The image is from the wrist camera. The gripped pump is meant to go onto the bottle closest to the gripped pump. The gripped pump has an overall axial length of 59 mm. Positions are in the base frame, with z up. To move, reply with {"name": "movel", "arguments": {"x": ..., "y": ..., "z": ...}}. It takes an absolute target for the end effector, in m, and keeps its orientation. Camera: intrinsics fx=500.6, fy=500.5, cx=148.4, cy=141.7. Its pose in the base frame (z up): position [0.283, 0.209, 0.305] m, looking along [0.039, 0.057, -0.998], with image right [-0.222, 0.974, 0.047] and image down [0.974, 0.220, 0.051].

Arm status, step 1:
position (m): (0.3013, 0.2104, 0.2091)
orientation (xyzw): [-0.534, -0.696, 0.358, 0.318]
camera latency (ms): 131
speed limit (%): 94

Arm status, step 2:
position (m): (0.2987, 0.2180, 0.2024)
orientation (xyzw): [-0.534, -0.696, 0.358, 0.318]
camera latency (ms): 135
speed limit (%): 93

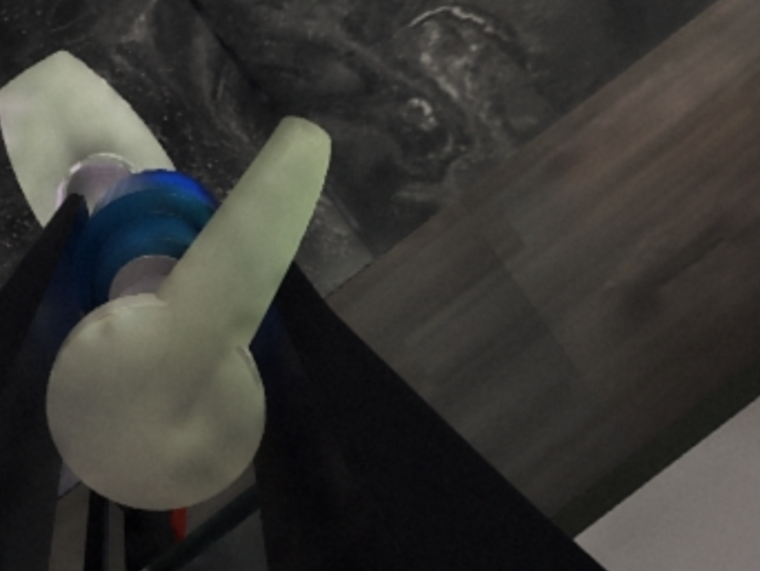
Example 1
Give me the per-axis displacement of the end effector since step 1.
(-0.0026, 0.0076, -0.0067)
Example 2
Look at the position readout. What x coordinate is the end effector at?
0.2987 m
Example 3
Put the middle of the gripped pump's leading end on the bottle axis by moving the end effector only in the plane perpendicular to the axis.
{"name": "movel", "arguments": {"x": 0.3000, "y": 0.2045, "z": 0.2024}}
